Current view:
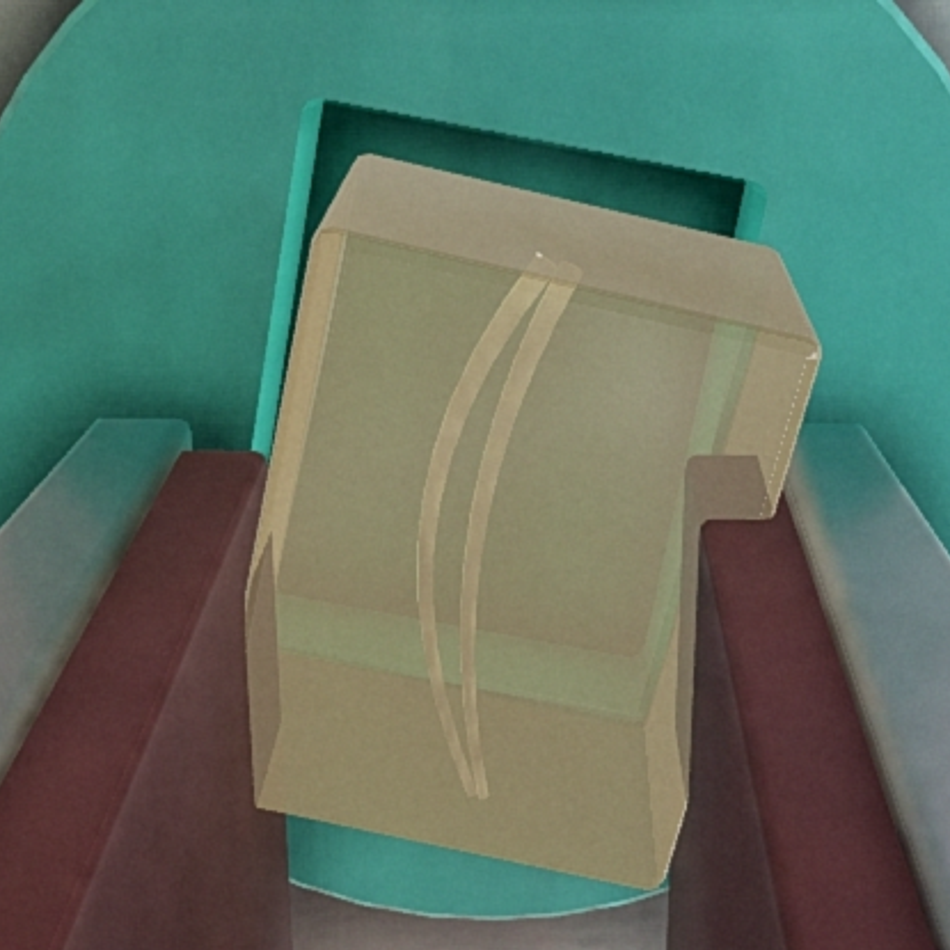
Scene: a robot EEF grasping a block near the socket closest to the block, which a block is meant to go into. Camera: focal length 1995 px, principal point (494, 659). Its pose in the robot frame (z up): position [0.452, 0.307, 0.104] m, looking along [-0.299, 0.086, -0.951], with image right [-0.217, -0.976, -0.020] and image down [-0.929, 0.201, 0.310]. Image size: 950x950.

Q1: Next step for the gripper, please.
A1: Tilt the block's back end 6° toward the top of the picture, pivoting on its leading end. Roll it 2° counterclockwise, as seen from its back end. Shift the block 1.0 mm left. Then slide it straight in.
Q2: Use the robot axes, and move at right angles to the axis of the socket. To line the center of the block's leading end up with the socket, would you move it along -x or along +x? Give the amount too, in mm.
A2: 0.8 mm +x
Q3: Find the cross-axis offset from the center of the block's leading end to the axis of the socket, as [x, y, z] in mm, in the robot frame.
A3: [0.8, 0.9, 0.0]
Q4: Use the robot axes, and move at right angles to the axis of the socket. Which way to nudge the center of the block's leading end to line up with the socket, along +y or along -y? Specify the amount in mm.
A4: 0.9 mm +y
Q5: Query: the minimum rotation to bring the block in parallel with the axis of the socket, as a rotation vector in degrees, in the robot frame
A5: [2, 5, 0]
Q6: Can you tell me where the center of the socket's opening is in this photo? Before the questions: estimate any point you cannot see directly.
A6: (486, 422)
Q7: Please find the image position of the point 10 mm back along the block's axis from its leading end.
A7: (503, 543)
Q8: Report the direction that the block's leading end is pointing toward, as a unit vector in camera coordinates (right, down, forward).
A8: [0.03, -0.40, 0.91]
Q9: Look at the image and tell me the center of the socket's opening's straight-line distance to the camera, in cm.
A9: 8.3 cm
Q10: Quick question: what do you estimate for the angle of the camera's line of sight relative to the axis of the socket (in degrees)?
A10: 11
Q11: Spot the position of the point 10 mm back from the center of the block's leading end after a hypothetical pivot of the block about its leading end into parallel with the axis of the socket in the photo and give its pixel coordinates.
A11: (506, 515)
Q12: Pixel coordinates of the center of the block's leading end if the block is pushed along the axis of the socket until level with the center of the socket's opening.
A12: (511, 435)
